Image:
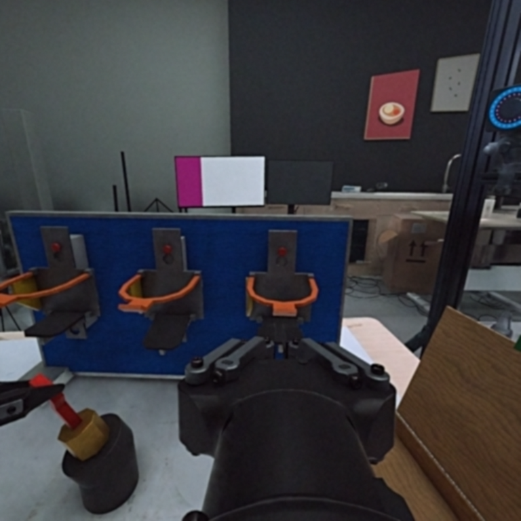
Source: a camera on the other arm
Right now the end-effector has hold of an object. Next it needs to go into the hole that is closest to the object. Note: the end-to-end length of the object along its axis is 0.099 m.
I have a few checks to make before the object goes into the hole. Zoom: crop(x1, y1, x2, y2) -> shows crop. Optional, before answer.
crop(10, 361, 170, 521)
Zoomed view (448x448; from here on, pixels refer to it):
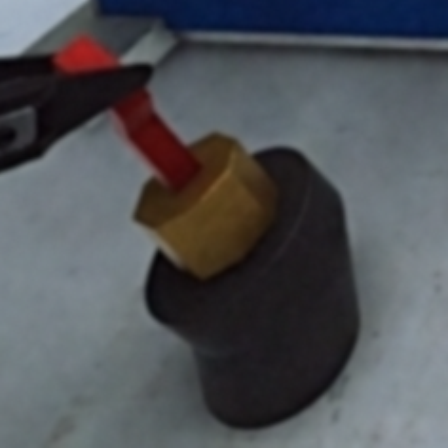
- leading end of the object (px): (231, 228)
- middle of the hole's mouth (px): (229, 227)
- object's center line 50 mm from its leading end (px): (154, 143)
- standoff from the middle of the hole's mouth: 1.8 mm
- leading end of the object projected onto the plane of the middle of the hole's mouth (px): (234, 230)
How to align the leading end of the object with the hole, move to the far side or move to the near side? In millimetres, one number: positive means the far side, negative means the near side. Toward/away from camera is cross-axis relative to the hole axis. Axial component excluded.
3.6
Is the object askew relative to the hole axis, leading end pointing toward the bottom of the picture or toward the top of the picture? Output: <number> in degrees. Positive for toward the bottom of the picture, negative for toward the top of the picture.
3.9
